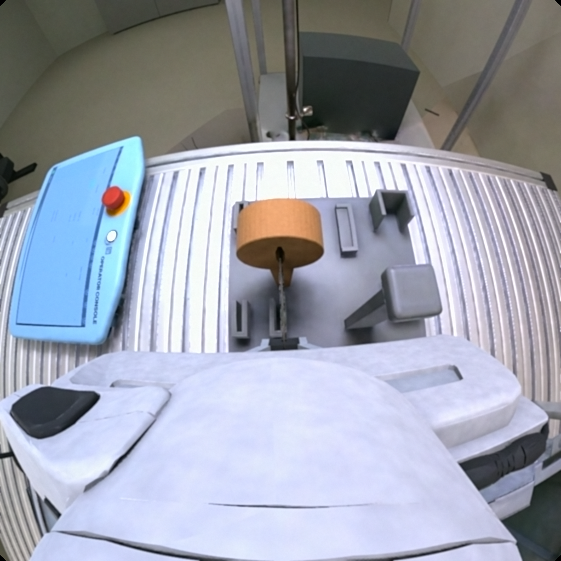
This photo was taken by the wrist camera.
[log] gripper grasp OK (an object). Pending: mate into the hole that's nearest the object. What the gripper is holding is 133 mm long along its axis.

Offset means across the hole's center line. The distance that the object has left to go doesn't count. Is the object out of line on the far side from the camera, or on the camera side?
On the far side from the camera, 14.9 mm.
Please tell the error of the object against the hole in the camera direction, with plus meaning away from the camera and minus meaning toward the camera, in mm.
+14.9 mm
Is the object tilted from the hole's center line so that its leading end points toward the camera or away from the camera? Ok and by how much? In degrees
0°
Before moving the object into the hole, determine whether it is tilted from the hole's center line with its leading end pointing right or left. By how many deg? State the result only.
Left, 1°
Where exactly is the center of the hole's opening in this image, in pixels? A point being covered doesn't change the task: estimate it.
(280, 255)
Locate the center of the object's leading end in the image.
(280, 265)
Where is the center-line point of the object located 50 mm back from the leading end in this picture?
(284, 329)
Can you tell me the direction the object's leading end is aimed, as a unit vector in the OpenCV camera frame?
[-0.05, -0.96, 0.29]
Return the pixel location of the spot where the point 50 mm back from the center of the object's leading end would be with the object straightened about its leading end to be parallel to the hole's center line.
(283, 329)
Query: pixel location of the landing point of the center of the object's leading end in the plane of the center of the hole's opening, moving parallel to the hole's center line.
(280, 262)
